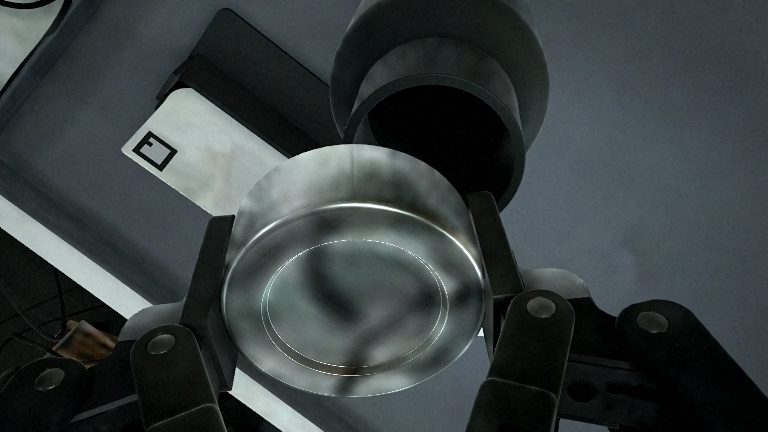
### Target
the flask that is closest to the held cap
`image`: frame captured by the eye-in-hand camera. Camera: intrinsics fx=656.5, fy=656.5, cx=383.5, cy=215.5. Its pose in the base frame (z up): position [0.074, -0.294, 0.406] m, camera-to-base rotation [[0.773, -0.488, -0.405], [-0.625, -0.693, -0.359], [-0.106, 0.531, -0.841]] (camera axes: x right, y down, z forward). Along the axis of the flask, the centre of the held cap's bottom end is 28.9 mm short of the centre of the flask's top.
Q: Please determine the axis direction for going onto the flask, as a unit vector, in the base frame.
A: [0.00, 0.00, -1.00]
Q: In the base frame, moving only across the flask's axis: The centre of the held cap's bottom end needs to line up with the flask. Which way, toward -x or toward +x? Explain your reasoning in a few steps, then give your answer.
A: Move to the right ≈ 15.6 mm, along [0.68, -0.73, 0.00]
Move further from the camera ≈ -11.2 mm, along [-0.73, -0.68, 0.00]
x: 15.6 × 0.68 + -11.2 × -0.73 = 18.8 mm
Final answer: +x
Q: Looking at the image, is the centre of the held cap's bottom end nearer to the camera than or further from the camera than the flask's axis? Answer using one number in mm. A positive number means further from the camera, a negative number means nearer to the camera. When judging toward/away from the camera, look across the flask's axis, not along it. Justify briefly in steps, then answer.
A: Leading end at (353, 247), flask at (431, 162)
Gap along the axis ≈ 28.9 mm
Pushed straight on, it lands at (368, 187)
Its miss has a component of 36.1 px further from the camera
Scale that way ≈ 3.23 px/mm
Offset = 36.1 / 3.23 = 11.2 mm
Final answer: 11.2
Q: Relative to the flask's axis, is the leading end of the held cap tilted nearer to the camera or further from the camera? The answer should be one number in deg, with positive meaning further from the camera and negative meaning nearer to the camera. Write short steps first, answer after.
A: If it were straight, the held cap would be seen about 36° from end-on
It's seen about 38° from end-on
Its tail end leans 38 - 36 = 2° further from the camera, so its leading end points nearer to the camera
Final answer: -2
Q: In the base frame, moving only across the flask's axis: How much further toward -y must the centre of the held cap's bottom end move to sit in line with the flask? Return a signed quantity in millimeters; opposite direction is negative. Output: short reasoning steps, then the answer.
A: Move to the right ≈ 15.6 mm, along [0.68, -0.73, 0.00]
Move further from the camera ≈ -11.2 mm, along [-0.73, -0.68, 0.00]
y: 15.6 × -0.73 + -11.2 × -0.68 = -3.8 mm
Final answer: 3.8
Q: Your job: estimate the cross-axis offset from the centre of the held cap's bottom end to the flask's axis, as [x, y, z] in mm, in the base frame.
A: [18.8, -3.8, 0.0]
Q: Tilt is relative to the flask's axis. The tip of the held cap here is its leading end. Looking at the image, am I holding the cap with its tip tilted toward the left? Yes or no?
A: Yes
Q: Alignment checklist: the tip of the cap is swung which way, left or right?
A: left
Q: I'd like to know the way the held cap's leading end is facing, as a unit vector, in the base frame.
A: [-0.08, 0.14, -0.99]
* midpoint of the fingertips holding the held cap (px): (355, 226)
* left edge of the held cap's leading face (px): (232, 237)
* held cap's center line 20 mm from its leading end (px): (354, 305)
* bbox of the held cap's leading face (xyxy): [232, 142, 472, 332]
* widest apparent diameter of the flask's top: 185 px
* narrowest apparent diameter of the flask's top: 164 px
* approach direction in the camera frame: [0.11, -0.53, 0.84]
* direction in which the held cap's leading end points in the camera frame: [-0.05, -0.58, 0.81]
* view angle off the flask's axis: 28°
